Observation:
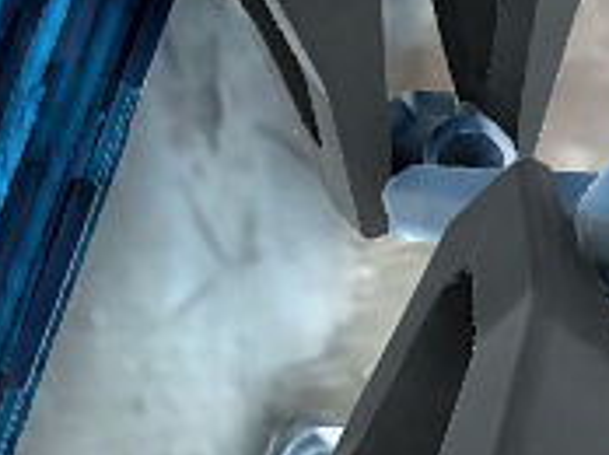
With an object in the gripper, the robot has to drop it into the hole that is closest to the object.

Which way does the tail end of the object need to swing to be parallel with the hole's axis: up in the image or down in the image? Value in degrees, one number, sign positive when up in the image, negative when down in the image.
+1

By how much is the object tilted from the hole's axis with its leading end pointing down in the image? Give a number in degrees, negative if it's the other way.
-1

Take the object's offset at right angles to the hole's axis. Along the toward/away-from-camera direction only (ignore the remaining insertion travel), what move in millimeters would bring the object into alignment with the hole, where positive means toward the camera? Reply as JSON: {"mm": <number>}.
{"mm": -9.8}

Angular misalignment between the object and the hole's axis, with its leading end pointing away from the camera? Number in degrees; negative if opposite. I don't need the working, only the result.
0

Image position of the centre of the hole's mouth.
(470, 167)

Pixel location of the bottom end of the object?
(406, 198)

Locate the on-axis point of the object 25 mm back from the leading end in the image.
(469, 205)

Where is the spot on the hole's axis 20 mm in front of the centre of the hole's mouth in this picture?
(525, 167)

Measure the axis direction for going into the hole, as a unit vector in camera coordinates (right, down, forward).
[-0.33, 0.03, 0.94]

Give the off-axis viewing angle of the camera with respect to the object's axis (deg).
18°

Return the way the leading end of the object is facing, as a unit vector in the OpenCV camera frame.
[-0.33, 0.02, 0.94]

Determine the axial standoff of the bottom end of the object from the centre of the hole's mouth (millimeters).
1.4 mm

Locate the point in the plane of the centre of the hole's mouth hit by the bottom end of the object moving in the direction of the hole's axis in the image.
(402, 197)

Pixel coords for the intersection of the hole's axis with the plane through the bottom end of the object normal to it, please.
(473, 167)

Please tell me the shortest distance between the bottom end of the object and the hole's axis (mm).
10.8 mm
